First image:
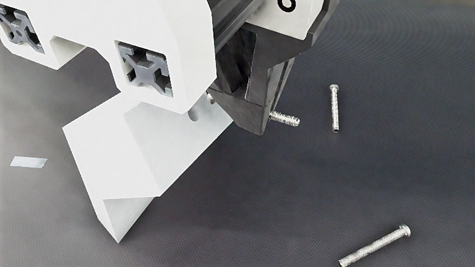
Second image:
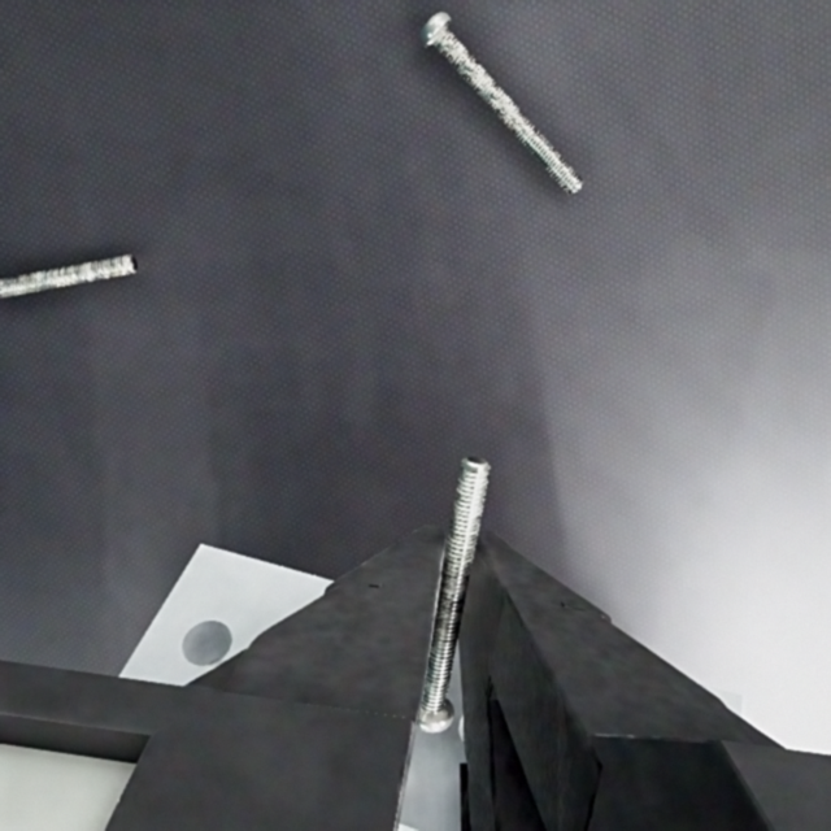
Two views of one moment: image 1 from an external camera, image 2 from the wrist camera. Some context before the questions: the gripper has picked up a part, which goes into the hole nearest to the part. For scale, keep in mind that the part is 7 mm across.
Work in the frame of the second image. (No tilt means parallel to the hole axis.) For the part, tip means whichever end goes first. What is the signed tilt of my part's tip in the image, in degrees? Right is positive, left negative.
-6°
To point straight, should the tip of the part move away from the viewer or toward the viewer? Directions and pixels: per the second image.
away
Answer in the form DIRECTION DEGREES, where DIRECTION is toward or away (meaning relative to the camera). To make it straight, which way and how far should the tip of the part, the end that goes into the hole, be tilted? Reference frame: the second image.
away 27
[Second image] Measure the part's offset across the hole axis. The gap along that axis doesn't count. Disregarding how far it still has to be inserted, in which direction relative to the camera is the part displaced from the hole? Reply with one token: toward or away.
toward
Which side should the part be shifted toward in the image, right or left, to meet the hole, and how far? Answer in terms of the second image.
Right, 8.8 mm
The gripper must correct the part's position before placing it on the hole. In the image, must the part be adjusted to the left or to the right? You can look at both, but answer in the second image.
To the right
